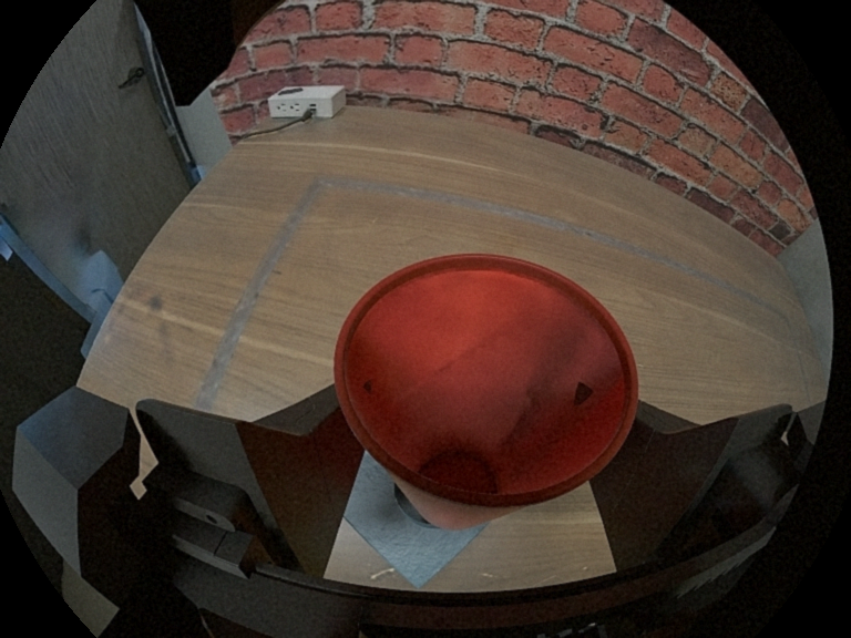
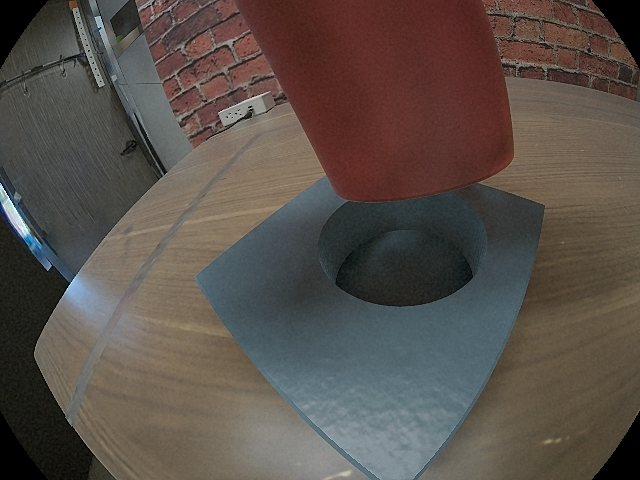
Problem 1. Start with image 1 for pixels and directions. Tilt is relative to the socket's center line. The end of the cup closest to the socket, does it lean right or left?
It leans right.

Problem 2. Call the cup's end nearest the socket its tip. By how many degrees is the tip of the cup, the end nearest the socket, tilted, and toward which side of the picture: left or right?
6° to the right

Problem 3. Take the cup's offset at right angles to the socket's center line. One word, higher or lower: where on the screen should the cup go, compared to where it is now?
higher

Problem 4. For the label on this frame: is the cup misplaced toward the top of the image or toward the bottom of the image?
Bottom

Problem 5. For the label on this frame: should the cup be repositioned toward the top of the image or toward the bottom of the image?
Top

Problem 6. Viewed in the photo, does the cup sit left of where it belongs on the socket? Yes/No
No

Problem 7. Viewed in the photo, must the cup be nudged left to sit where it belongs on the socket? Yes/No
Yes

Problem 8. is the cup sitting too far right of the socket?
yes

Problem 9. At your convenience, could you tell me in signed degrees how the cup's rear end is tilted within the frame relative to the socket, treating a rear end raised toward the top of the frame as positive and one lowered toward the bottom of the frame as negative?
+16°
